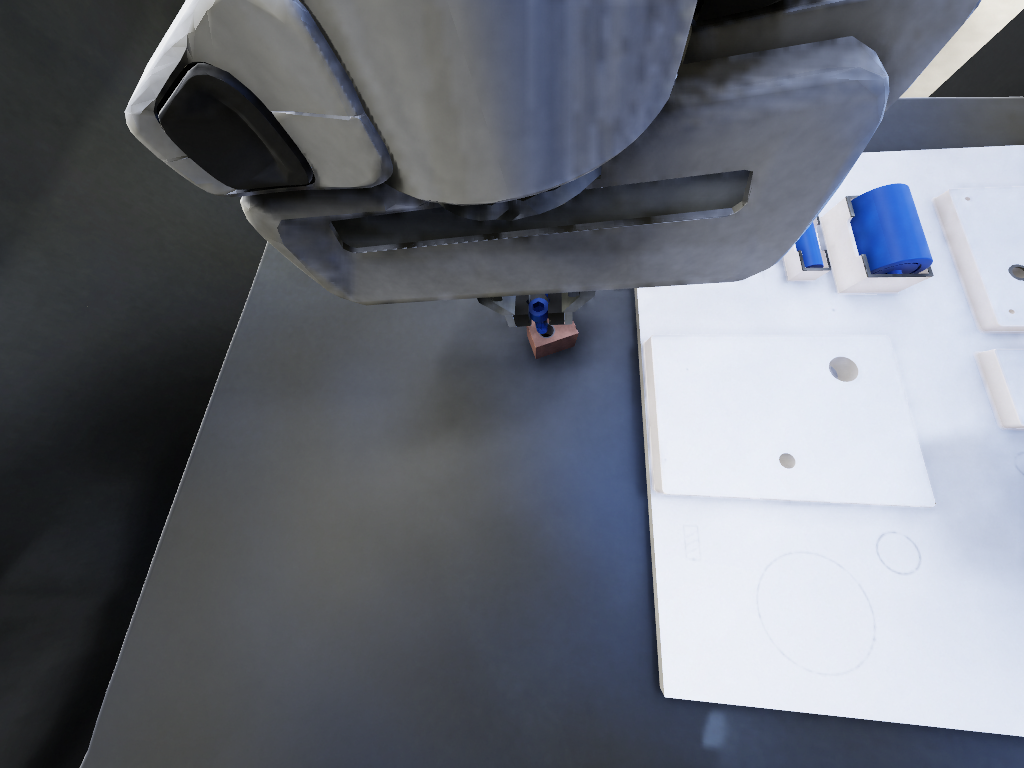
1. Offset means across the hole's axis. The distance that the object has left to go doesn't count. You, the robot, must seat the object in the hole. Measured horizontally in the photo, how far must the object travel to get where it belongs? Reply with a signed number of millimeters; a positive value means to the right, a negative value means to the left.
+2.9 mm
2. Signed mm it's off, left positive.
2.9 mm
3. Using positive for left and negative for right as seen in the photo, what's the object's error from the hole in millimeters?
+2.9 mm
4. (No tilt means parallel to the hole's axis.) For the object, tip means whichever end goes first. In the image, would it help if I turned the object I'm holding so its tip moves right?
No
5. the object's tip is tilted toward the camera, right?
yes
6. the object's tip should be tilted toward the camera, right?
no
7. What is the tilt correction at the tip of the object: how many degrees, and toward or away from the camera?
4° away from the camera
